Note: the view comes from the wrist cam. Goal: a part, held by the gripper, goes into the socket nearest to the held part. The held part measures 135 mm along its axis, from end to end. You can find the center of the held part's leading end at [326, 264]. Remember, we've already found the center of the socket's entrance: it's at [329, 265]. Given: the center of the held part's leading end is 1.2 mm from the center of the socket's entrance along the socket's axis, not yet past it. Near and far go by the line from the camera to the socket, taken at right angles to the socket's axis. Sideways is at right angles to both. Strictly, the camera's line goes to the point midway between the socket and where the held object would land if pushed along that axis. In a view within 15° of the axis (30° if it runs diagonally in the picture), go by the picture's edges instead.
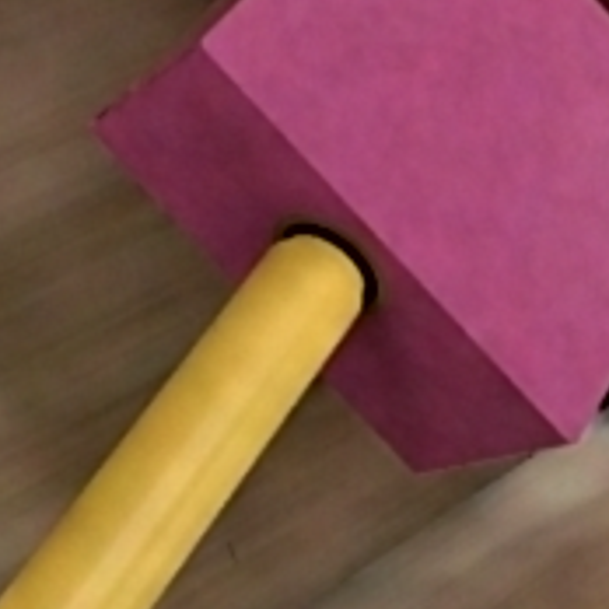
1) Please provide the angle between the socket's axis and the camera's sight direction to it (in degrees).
58

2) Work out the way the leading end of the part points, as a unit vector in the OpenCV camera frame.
[0.55, -0.65, 0.53]

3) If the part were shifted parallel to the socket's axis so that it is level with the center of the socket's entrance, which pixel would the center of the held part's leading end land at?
[331, 258]

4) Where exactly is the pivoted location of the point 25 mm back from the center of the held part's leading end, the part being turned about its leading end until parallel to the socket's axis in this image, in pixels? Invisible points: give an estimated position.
[223, 397]

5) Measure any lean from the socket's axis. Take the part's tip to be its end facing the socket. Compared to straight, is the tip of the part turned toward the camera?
Yes

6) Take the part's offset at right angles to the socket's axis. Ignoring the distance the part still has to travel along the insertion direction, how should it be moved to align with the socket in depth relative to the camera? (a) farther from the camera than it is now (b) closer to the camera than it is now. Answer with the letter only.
a

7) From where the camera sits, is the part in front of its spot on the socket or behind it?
in front
